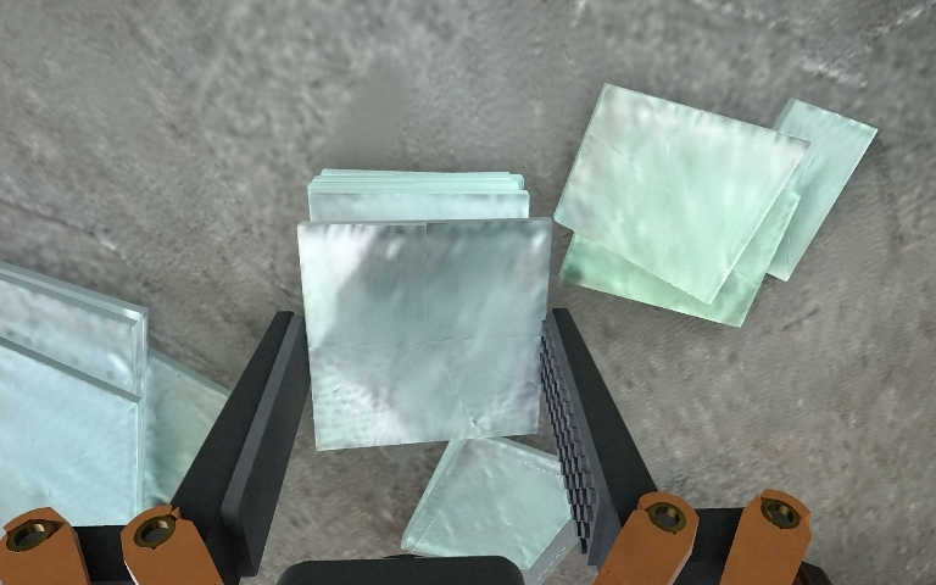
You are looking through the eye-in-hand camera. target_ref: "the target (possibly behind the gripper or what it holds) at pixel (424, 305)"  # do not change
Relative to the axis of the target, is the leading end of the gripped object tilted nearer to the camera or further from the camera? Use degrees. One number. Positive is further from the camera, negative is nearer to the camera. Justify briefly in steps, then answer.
Leading end at (426, 337)
10 mm back along its center line: (426, 355)
If it were straight, that would be at (426, 357)
The difference has a component of 2.6 px nearer to the camera
At about 3.23 px/mm, that's 2.6 / 3.23 = 0.8 mm
Its back end leans asin(0.8 / 10) = 5° that way, so its leading end points further from the camera
=> 5
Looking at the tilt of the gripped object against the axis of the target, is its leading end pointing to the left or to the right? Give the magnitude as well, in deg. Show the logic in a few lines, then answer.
Leading end at (426, 337)
10 mm back along its center line: (426, 355)
If it were straight, that would be at (426, 357)
The difference has a component of 0.6 px to the left
At about 3.84 px/mm, that's 0.6 / 3.84 = 0.2 mm
Its back end leans asin(0.2 / 10) = 1° that way, so its leading end points to the right
=> Right, 1°
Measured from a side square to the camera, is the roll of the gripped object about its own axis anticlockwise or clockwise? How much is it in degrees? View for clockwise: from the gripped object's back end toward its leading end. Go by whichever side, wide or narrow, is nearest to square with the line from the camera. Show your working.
Across its leading end, its midline runs from (309, 338) to (542, 337)
Square to the camera, that would run from (308, 332) to (542, 342)
So it's rolled about 3° anticlockwise
=> Anticlockwise, 3°
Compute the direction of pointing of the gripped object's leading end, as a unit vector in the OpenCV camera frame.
[-0.04, -0.38, 0.92]
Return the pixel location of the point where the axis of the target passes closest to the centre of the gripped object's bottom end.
(424, 337)
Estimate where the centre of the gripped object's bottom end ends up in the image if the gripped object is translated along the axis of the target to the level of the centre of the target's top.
(427, 306)
